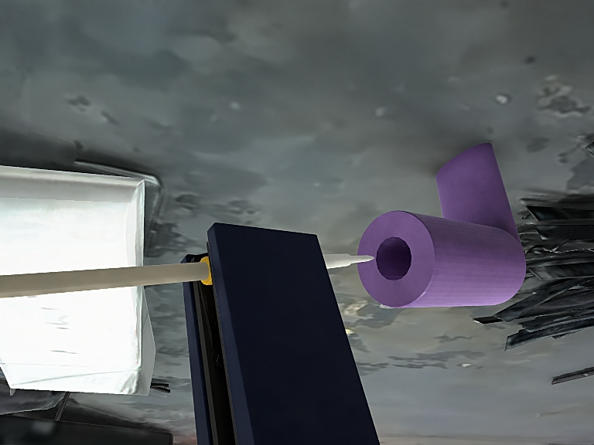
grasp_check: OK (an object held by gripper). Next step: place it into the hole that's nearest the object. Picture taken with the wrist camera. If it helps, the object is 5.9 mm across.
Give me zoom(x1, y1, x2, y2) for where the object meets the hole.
zoom(300, 180, 440, 320)
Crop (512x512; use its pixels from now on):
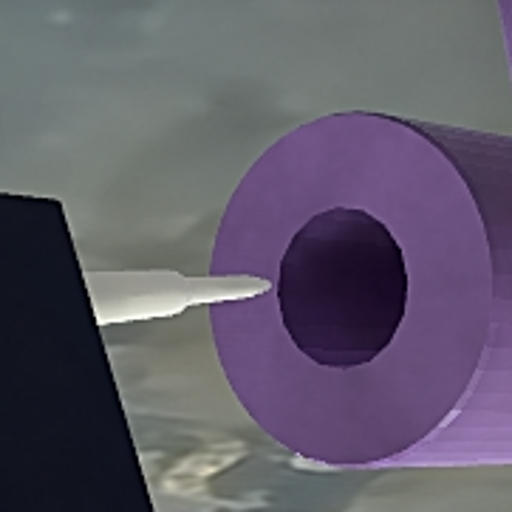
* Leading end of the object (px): (267, 284)
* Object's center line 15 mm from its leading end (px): (121, 296)
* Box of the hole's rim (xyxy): [278, 208, 407, 367]
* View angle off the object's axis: 43°
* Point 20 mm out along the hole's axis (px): (155, 273)
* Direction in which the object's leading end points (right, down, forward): [0.78, -0.01, 0.63]
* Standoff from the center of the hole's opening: 2.4 mm
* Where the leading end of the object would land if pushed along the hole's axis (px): (288, 286)
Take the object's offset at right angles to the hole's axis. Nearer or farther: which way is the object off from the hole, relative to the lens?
Farther
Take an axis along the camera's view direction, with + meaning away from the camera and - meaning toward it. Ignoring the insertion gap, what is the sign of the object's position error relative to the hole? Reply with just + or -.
+
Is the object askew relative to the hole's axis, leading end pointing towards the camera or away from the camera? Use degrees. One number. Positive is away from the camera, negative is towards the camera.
-3
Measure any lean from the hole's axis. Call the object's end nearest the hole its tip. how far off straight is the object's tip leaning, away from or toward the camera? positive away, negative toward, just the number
-3°
